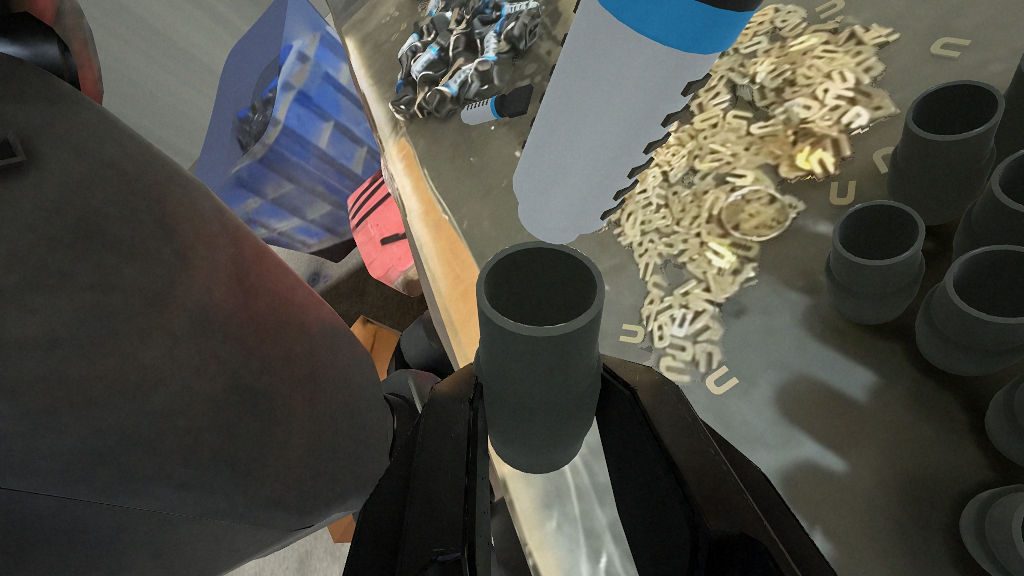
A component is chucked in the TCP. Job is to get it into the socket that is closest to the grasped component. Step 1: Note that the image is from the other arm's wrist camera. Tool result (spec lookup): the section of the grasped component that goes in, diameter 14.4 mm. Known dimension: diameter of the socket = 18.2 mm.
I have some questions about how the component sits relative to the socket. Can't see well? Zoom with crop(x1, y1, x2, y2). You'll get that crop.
crop(370, 0, 860, 490)
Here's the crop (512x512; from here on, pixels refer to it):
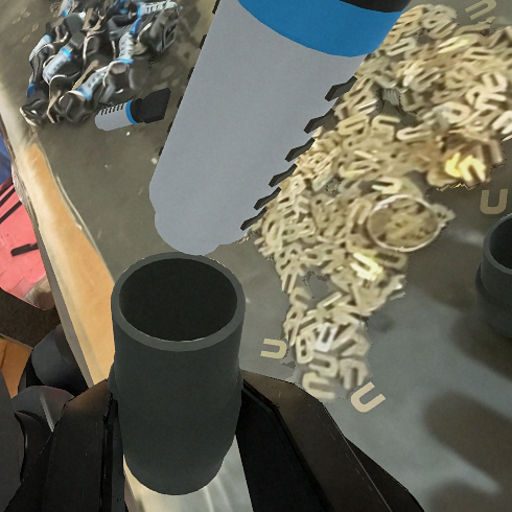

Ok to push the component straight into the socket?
No. Tilt the component's rear end 19.0° left and 8.9° away from the camera, pivoting on its leading end. Shift the component 2.4 mm toward the camera. Then push it straight in.
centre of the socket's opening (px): (178, 294)
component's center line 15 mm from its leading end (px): (232, 141)
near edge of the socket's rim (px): (176, 340)
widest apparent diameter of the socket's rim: 120 px
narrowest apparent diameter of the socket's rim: 84 px
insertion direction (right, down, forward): [0.04, 0.70, 0.71]
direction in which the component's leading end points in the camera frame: [-0.28, 0.55, 0.79]

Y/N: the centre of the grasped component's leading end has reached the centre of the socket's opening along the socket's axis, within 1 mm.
no
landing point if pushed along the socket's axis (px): (186, 283)
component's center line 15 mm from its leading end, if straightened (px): (191, 125)
